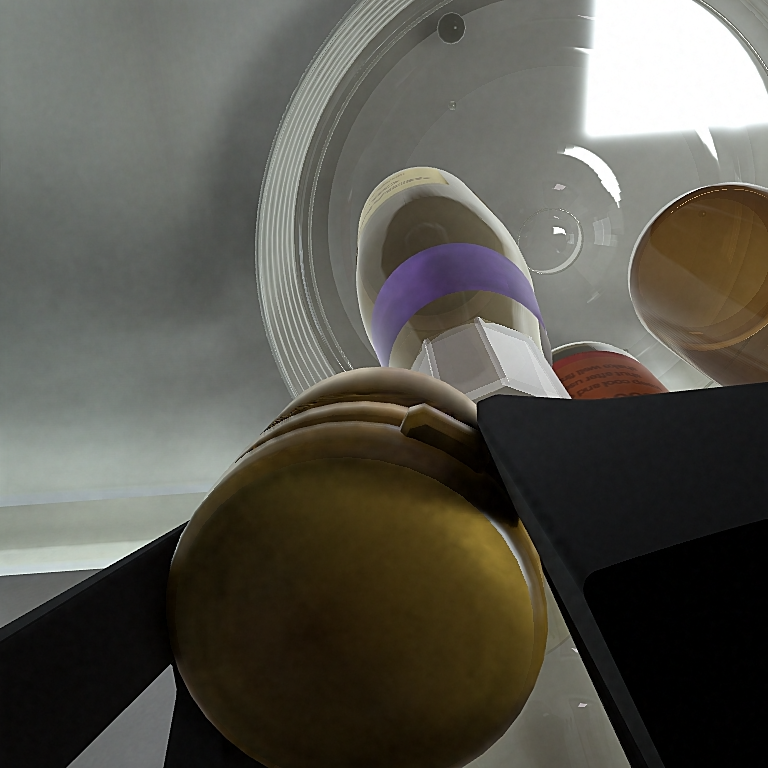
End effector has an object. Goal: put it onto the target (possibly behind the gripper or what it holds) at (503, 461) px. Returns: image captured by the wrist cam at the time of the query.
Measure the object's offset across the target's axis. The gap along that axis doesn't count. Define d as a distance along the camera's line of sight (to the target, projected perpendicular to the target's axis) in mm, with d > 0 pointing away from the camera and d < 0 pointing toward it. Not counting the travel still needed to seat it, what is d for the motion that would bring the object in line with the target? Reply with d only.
9.3

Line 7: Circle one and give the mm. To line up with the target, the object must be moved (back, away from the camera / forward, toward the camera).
Back, away from the camera, 9.3 mm

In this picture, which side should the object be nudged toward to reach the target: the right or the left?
It should be nudged toward the right.

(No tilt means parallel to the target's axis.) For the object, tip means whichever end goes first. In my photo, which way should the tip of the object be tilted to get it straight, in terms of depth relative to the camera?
Toward the camera

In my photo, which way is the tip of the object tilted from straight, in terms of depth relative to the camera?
Away from the camera

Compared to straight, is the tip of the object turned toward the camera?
No

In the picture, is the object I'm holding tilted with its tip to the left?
No

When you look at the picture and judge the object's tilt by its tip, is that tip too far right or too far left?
The tip is too far right.
